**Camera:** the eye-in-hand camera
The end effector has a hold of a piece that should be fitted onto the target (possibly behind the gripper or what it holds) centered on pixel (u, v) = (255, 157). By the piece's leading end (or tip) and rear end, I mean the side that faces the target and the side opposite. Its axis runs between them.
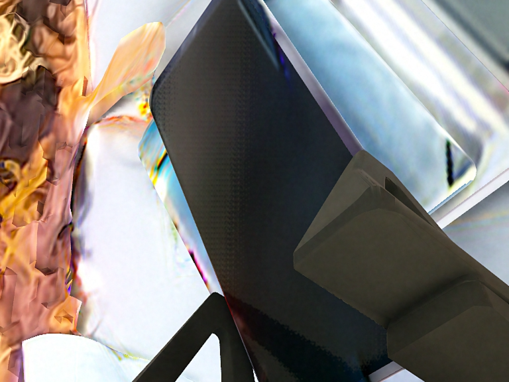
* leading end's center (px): [266, 175]
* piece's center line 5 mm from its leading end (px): [257, 173]
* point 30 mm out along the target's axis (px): [211, 155]
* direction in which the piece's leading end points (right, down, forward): [0.69, 0.10, 0.71]
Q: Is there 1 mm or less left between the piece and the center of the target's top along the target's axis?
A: no
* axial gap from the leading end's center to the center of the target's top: 2.39 cm
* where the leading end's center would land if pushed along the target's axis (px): [299, 175]
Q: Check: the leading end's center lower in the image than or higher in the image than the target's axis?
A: lower
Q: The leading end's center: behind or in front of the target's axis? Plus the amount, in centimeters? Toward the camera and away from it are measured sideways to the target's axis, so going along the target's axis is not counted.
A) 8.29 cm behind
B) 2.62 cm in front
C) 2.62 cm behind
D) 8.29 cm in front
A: B
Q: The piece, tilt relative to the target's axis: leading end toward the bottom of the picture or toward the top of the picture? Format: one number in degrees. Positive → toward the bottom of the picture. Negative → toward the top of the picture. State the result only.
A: 7
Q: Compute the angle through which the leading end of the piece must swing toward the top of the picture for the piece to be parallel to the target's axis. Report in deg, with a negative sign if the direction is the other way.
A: 7
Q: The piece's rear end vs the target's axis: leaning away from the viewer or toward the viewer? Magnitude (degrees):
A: 4° away
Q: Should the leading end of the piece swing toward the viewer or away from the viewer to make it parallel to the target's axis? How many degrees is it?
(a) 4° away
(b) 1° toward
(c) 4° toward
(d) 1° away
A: a
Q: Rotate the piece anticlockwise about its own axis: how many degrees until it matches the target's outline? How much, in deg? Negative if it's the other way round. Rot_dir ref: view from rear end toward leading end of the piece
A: 1
